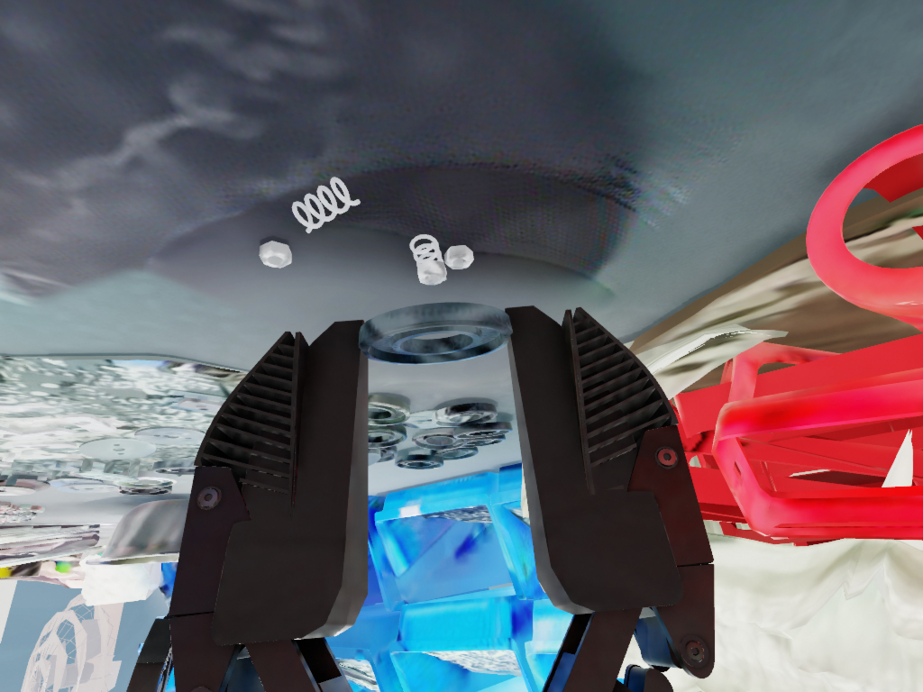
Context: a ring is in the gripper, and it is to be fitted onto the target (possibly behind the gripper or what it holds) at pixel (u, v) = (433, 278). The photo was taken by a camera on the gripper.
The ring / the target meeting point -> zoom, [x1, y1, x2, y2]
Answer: [290, 190, 530, 430]
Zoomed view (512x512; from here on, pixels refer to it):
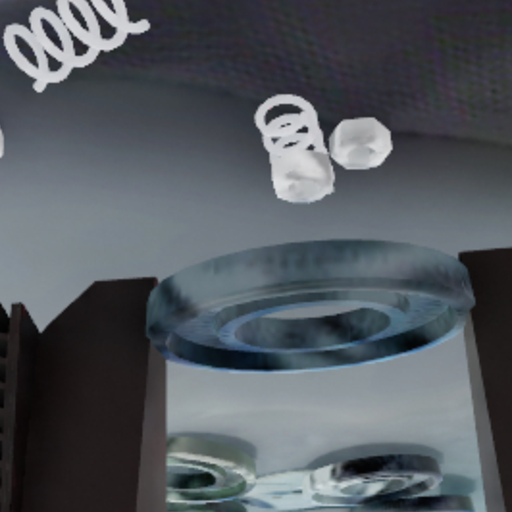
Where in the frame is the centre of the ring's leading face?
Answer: [310, 296]
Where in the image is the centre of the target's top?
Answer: [305, 188]
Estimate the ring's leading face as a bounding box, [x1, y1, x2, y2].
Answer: [148, 239, 468, 339]
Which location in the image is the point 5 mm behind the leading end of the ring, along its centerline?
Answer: [313, 329]
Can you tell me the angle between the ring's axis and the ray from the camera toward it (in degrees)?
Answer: 73
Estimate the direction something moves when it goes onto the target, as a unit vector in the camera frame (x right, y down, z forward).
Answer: [-0.09, -0.90, 0.42]
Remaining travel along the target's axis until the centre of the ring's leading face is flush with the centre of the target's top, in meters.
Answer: 0.0203 m
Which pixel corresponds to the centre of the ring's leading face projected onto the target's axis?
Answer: [314, 303]
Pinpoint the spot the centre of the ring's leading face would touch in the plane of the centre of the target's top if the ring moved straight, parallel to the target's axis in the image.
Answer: [301, 180]
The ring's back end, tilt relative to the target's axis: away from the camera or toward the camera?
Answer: Away
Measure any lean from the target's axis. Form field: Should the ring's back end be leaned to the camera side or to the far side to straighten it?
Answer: The back end should be leaned 10° to the camera side.
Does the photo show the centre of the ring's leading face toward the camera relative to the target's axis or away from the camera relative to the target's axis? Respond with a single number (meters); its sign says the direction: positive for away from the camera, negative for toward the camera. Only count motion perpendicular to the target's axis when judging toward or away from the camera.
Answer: -0.0024
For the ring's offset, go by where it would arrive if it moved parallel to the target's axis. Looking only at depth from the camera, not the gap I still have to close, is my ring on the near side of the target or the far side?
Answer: It's on the near side.
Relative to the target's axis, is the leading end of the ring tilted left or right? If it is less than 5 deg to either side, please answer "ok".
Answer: ok
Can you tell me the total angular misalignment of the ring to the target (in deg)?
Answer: 10
